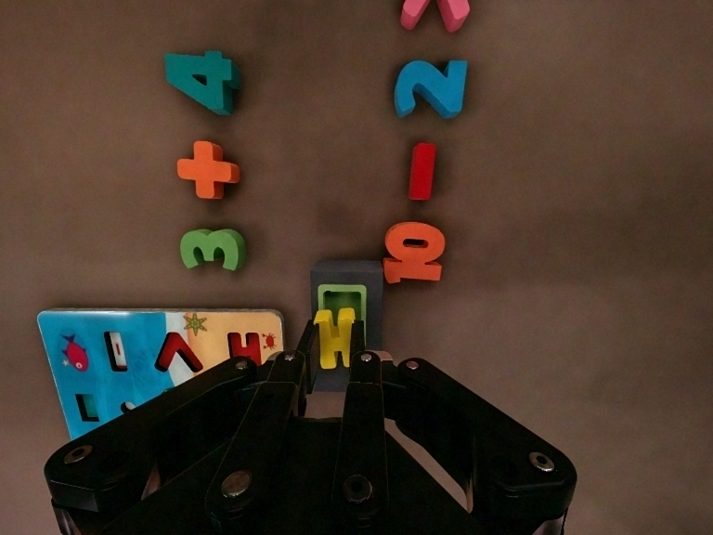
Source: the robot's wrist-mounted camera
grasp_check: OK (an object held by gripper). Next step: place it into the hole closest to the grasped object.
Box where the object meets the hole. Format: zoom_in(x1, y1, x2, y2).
zoom_in(260, 220, 410, 370)
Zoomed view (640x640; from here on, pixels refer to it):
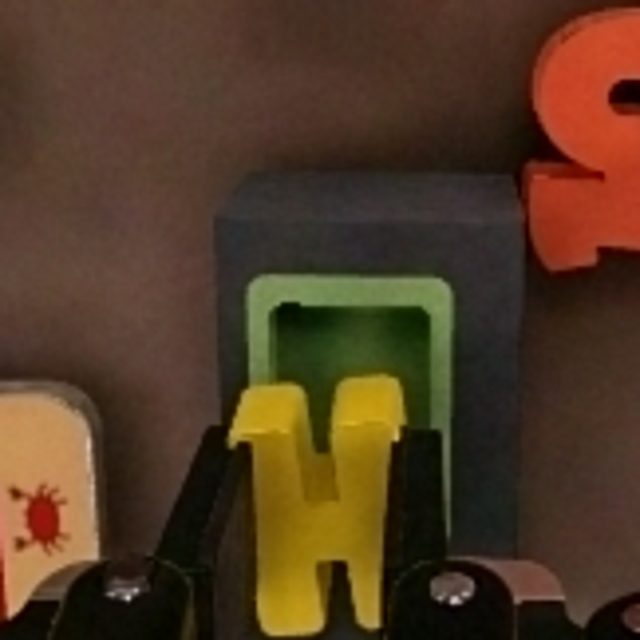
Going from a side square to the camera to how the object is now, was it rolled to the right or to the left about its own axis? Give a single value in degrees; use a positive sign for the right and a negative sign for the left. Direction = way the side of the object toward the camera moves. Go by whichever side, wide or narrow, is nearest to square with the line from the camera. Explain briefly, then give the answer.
Across its leading end, its midline runs from (257, 486) to (412, 473)
Square to the camera, that would run from (256, 468) to (412, 490)
So it's rolled about 15° to the left
=> -15
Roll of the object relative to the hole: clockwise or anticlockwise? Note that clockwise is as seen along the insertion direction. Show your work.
Across its leading end, its midline runs from (257, 486) to (412, 473)
Matched to the hole, that would run from (256, 478) to (412, 480)
So it's rolled about 6° anticlockwise
=> Anticlockwise
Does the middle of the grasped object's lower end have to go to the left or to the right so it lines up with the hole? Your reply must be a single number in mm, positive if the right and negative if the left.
0.5
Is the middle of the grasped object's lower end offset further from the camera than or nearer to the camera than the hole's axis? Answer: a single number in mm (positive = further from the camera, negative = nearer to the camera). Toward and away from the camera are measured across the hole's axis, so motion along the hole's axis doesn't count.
8.5
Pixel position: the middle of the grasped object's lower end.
(334, 479)
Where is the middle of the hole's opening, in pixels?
(350, 414)
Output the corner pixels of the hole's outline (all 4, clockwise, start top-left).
(267, 303), (431, 305), (430, 521), (273, 519)
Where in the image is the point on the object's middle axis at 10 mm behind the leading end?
(328, 522)
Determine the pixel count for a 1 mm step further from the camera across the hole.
6.6
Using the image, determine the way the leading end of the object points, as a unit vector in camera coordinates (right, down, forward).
[0.02, -0.35, 0.94]
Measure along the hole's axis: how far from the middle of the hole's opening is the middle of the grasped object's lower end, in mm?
3.6 mm
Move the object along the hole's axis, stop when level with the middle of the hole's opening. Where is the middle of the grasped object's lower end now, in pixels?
(336, 468)
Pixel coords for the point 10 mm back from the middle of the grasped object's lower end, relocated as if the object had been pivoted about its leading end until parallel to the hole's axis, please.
(328, 513)
